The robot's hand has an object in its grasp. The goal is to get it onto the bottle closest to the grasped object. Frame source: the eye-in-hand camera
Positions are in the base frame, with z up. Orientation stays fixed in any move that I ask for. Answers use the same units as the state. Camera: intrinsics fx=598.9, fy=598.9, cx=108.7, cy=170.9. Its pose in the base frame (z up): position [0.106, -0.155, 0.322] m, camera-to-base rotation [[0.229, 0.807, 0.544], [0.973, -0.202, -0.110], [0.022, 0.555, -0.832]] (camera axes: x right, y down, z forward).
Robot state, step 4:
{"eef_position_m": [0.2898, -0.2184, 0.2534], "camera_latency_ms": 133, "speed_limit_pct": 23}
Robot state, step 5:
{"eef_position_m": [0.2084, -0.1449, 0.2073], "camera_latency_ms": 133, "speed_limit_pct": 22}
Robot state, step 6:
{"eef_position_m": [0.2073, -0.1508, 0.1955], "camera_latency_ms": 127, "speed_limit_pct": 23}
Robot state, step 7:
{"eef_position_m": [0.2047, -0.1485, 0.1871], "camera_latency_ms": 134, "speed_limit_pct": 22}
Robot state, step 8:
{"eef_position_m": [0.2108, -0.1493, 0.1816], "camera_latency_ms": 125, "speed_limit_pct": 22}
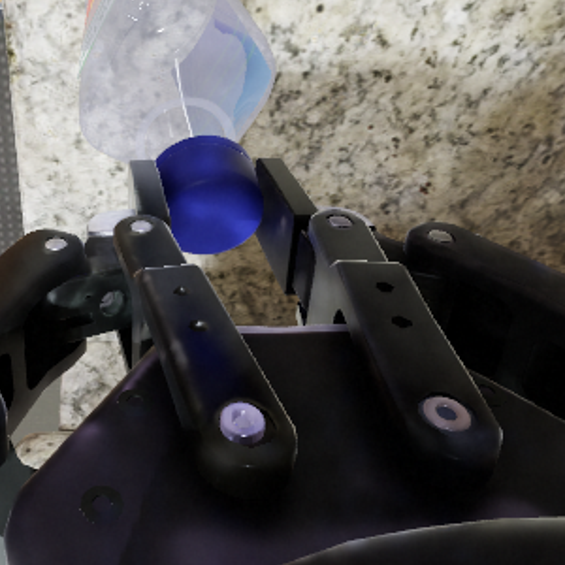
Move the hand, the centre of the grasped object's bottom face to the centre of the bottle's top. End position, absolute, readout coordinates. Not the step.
[0.2110, -0.1513, 0.1755]

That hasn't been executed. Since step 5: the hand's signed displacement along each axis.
[0.0024, -0.0044, -0.0257]
